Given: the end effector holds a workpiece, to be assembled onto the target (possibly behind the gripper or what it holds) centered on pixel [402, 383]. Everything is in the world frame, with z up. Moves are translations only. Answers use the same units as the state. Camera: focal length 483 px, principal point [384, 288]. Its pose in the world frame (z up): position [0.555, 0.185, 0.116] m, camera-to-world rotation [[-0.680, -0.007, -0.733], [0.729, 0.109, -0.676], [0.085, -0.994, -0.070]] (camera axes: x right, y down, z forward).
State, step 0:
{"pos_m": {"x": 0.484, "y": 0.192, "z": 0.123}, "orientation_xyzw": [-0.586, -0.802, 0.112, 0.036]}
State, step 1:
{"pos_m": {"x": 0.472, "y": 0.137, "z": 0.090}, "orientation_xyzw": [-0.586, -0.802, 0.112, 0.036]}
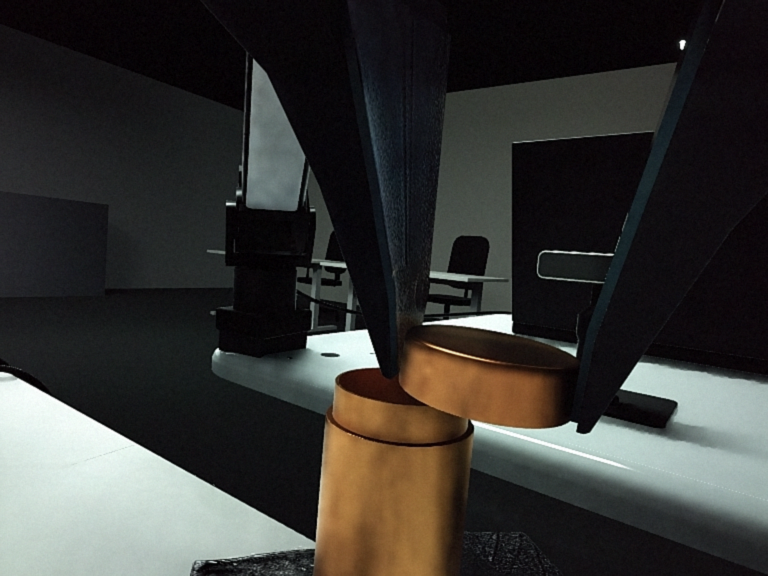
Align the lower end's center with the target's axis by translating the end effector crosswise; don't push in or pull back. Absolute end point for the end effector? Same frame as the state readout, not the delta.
{"x": 0.472, "y": 0.116, "z": 0.090}

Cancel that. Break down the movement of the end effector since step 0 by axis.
{"x": -0.012, "y": -0.055, "z": -0.033}
